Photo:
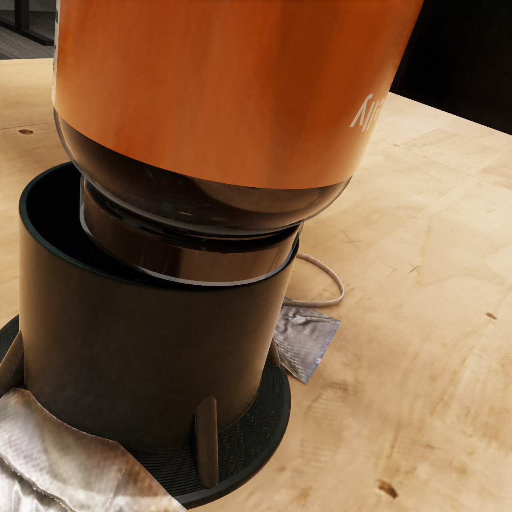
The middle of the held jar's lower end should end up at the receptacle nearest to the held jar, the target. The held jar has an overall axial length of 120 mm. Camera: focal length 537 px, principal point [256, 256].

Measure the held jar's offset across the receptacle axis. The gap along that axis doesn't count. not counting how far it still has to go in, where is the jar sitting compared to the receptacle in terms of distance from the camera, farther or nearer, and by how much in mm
nearer, 15.3 mm
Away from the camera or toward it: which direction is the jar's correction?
Away from the camera.
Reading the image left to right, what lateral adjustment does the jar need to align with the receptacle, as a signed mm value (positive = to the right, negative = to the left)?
-6.8 mm
